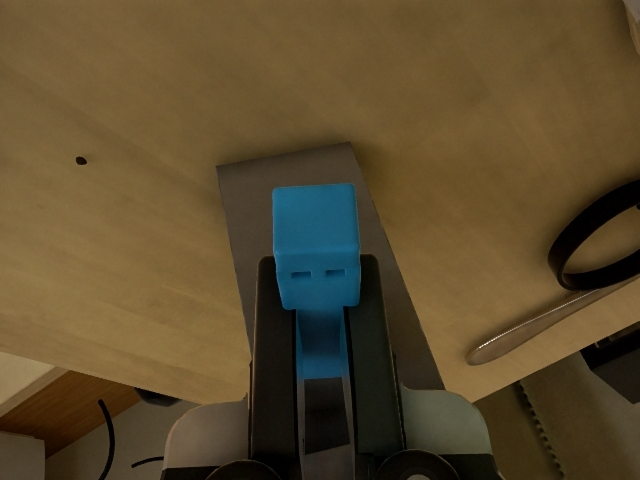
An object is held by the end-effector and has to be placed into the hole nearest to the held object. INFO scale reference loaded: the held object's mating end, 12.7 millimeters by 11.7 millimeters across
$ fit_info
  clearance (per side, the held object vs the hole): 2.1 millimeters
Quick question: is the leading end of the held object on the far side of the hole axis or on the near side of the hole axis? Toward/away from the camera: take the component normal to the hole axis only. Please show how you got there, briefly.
Leading end at (325, 354), hole at (328, 411)
Gap along the axis ≈ 3.3 mm
Pushed straight in, it lands at (325, 361)
Its miss has a component of 50.1 px to the far side
Scale that way ≈ 4.22 px/mm
Offset = 50.1 / 4.22 = 11.9 mm
So: far side

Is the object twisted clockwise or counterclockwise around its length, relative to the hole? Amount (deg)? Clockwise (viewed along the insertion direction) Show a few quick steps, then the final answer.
Across its leading end, its midline runs from (297, 356) to (353, 352)
Matched to the hole, that would run from (297, 361) to (352, 348)
So it's rolled about 10° clockwise
So: 10° clockwise

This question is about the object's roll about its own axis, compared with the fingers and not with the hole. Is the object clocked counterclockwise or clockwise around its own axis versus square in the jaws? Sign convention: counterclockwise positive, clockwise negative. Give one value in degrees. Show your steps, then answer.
Across its leading end, its midline runs from (297, 356) to (353, 352)
Square in the fingers, that would run from (297, 355) to (353, 353)
So it's rolled about 1° counterclockwise
So: 1

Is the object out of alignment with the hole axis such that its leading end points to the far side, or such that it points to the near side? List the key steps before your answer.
Leading end at (325, 354)
50 mm back along its center line: (319, 254)
If it were straight, that would be at (321, 211)
The difference has a component of 39.8 px to the near side
At about 5.05 px/mm, that's 39.8 / 5.05 = 7.9 mm
Its back end leans asin(7.9 / 50) = 9° that way, so its leading end points to the far side
So: far side

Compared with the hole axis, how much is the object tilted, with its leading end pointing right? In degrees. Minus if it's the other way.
0
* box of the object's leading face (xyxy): [296, 328, 355, 381]
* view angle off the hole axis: 22°
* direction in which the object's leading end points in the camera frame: [0.02, 0.47, 0.88]
